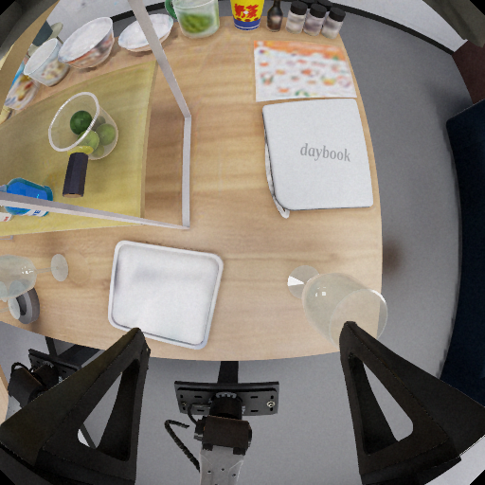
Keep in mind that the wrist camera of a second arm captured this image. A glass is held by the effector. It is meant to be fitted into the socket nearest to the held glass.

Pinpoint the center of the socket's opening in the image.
[19, 302]

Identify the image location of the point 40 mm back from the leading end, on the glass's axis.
[1, 310]

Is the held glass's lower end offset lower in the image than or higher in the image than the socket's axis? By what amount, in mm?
Hard to tell from this view: probably between 0.0 mm and 10.0 mm lower. A closer look or another angle would help.

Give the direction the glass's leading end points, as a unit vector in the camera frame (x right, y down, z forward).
[0.02, -0.02, 1.00]

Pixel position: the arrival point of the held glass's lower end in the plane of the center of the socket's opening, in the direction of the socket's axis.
[20, 304]

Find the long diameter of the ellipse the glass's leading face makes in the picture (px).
25 px

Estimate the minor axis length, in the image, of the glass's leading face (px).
10 px

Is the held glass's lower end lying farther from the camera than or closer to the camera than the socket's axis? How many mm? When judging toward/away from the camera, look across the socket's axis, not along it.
Unclear from this view: somewhere between 15.0 mm closer and 8.0 mm farther. I'd look again from closer, or from another side.

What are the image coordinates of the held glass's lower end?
[13, 307]

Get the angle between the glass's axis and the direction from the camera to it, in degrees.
61°

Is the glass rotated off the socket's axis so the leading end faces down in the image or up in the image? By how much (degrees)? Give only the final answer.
0°

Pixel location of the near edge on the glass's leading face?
[18, 305]
